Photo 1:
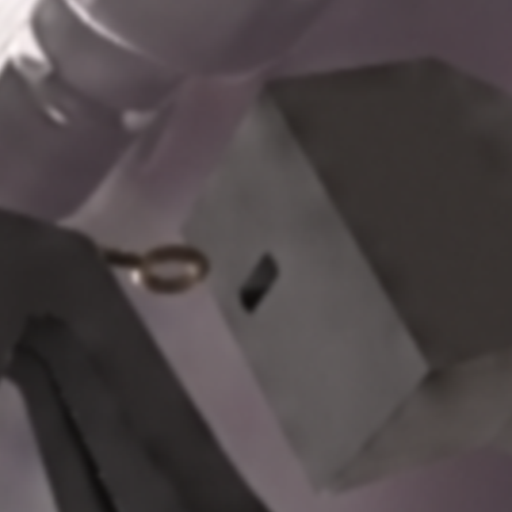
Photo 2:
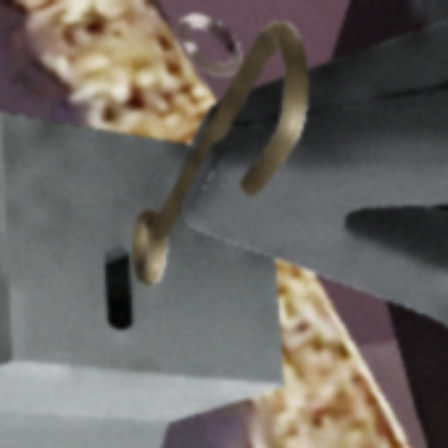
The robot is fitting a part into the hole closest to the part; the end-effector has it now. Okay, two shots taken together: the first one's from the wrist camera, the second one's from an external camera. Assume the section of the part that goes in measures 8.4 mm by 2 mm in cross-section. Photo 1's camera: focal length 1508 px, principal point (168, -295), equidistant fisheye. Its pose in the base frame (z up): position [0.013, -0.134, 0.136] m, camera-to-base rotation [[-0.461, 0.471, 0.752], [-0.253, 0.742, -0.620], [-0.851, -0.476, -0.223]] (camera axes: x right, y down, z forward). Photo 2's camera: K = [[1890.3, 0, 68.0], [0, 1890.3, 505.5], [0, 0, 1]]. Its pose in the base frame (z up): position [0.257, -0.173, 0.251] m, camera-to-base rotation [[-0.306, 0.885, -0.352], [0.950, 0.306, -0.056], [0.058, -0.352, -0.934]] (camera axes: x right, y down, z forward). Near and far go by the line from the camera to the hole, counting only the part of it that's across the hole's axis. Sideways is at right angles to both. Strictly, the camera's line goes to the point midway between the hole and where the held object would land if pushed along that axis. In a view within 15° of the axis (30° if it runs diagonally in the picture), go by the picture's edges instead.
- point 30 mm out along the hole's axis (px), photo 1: (13, 329)
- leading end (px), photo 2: (138, 263)
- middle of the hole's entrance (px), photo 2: (118, 287)
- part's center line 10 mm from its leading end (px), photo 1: (123, 259)

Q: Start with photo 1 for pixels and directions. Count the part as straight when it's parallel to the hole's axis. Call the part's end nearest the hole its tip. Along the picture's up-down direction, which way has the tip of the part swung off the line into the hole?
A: Downward
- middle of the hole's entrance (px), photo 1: (258, 283)
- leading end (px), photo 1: (205, 276)
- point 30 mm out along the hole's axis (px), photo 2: (287, 214)
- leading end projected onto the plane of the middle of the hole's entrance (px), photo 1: (255, 266)
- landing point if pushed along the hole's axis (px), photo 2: (105, 277)
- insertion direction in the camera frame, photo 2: [-0.54, 0.14, 0.83]
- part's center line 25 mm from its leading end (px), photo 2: (206, 156)
